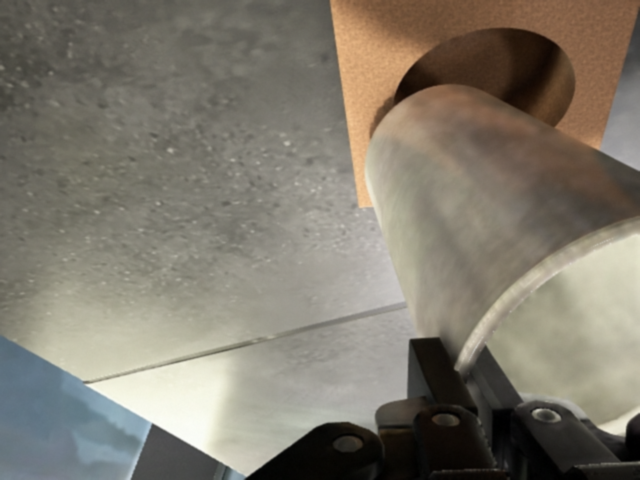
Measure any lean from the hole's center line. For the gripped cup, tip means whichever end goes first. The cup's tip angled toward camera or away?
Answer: away
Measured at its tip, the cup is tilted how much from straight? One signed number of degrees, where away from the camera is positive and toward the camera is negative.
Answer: +22.6°
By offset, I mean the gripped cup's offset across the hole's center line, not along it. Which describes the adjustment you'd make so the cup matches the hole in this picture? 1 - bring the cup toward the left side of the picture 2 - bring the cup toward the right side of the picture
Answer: 2
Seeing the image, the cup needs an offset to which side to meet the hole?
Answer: The right
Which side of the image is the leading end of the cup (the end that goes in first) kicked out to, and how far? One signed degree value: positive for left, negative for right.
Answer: 15.1°
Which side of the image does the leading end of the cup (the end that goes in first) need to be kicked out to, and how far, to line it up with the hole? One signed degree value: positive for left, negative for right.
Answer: -15.1°
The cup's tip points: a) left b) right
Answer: a
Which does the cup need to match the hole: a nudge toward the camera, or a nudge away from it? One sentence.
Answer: It needs a nudge toward the camera.
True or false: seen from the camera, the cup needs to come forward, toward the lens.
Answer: True
